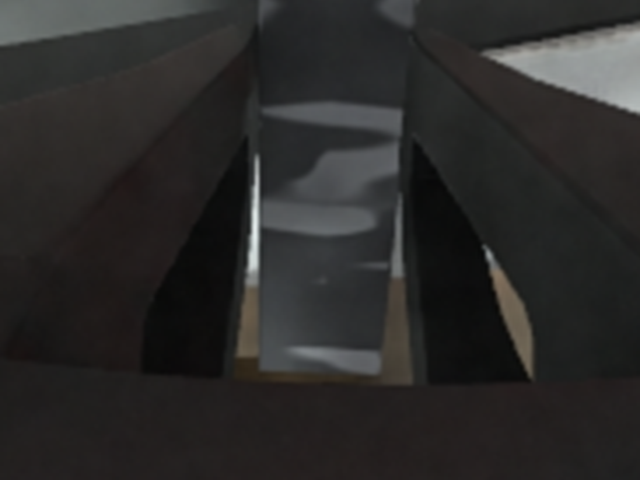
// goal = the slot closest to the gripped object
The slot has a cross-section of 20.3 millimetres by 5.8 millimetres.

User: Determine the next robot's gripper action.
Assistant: Tilt the gripped object's rear end 5° to the left, pivoting on its leading end. Turn it 3° anticlockwise, as seen from its rear end. Move the gripped object 4.2 mm to the left. Then slide it straight in.
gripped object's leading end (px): (319, 366)
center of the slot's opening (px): (291, 369)
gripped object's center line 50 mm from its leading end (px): (333, 90)
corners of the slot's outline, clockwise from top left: (224, 357), (358, 351), (360, 380), (223, 385)
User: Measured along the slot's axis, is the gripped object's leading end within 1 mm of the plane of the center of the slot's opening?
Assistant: yes
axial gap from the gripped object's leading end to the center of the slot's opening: 0.7 mm
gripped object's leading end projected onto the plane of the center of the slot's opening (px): (319, 369)
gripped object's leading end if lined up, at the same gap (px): (291, 366)
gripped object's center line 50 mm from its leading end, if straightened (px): (299, 88)
